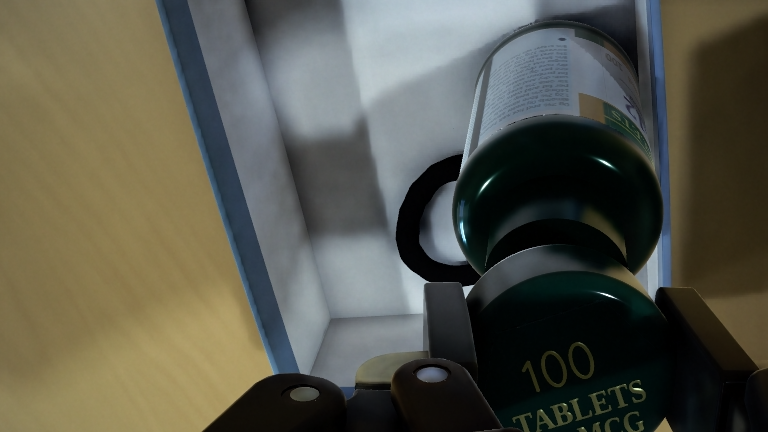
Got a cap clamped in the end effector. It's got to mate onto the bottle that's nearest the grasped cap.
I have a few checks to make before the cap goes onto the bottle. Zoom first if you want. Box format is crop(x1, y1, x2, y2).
crop(350, 52, 730, 432)
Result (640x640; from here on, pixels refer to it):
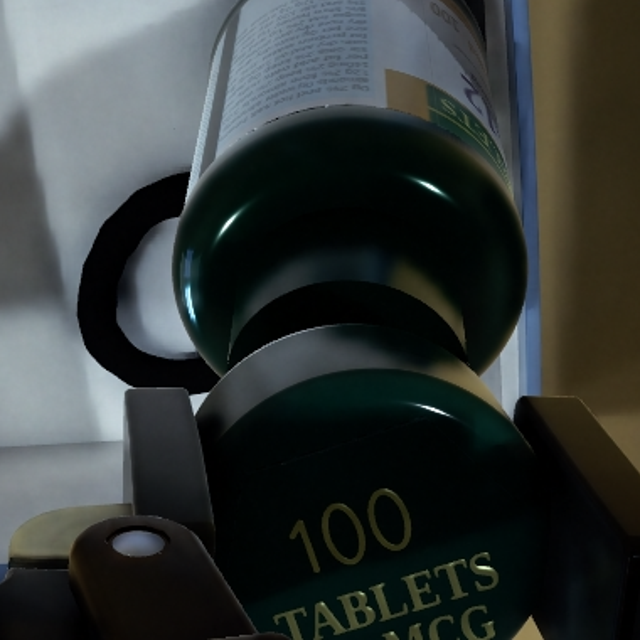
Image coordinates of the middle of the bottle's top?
(345, 382)
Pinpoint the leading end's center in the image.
(344, 480)
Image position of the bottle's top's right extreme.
(470, 384)
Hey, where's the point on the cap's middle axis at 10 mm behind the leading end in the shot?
(358, 518)
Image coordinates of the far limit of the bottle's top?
(346, 478)
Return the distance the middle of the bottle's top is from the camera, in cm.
19.1 cm
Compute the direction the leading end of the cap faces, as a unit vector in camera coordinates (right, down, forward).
[0.04, -0.29, 0.96]
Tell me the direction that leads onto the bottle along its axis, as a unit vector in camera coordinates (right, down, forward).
[0.17, -0.51, 0.84]
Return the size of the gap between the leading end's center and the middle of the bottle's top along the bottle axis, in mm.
20
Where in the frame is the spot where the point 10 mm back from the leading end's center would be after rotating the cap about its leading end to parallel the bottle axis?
(344, 535)
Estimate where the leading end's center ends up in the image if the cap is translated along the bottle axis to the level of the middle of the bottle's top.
(344, 383)
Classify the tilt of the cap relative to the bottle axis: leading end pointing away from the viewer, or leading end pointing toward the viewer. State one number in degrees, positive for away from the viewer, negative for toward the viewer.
14
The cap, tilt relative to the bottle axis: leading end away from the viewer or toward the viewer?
away
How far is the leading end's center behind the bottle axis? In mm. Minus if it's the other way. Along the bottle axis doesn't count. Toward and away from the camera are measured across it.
0
